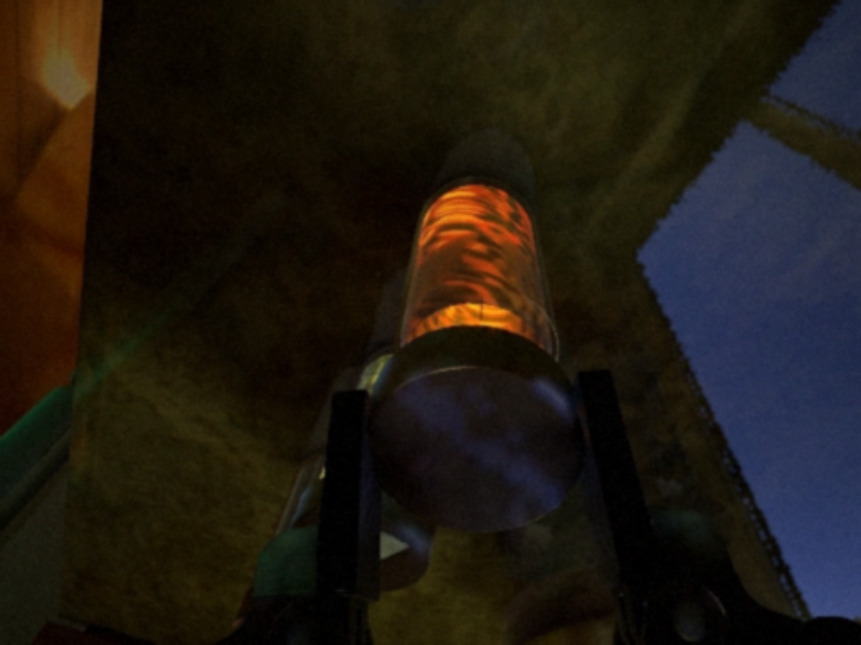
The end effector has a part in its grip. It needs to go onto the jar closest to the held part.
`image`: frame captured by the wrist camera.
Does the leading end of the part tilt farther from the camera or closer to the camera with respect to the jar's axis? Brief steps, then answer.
Leading end at (472, 414)
10 mm back along its center line: (471, 445)
If it were straight, that would be at (469, 448)
The difference has a component of 3.1 px closer to the camera
At about 3.38 px/mm, that's 3.1 / 3.38 = 0.9 mm
Its back end leans asin(0.9 / 10) = 5° that way, so its leading end points farther from the camera
=> farther

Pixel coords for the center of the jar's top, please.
(473, 388)

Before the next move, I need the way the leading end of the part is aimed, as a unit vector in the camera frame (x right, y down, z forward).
[0.09, -0.48, 0.87]

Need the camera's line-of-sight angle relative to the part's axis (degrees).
39°

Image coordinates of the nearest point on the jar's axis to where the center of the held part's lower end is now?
(471, 412)

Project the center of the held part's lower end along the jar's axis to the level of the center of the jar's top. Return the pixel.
(473, 390)
